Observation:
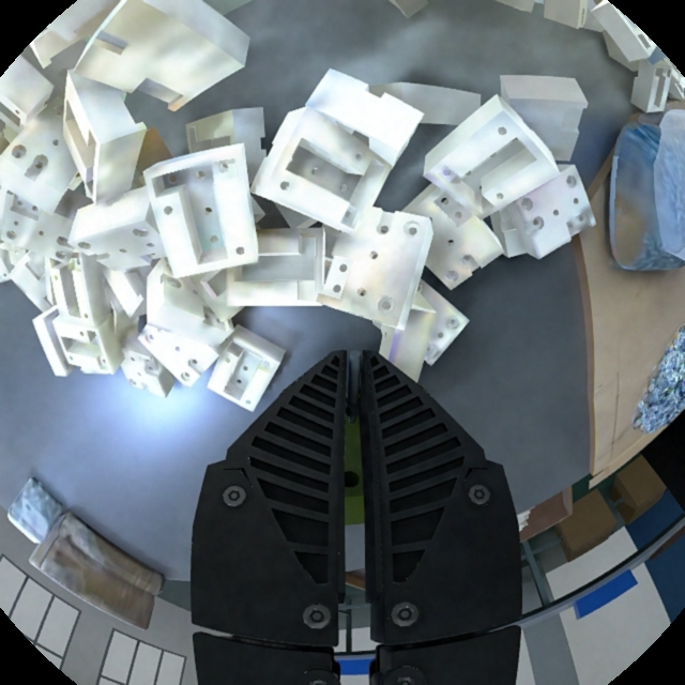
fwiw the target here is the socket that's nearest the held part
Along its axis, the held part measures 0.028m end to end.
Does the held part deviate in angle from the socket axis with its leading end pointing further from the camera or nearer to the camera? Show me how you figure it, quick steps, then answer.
If it were straight, the held part would be seen about 49° from end-on
It's seen about 43° from end-on
Its tail end leans 49 - 43 = 6° nearer to the camera, so its leading end points further from the camera
Final answer: Further
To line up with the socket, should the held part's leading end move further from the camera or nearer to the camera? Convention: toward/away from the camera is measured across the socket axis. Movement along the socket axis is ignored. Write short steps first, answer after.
Leading end at (352, 420), socket at (349, 479)
Gap along the axis ≈ 24.6 mm
Pushed straight in, it lands at (349, 465)
Its miss has a component of 13.4 px further from the camera
Scale that way ≈ 1.94 px/mm
Offset = 13.4 / 1.94 = 6.9 mm
Final answer: Nearer
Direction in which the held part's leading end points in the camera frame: [-0.02, 0.84, 0.54]
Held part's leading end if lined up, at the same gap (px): (352, 434)
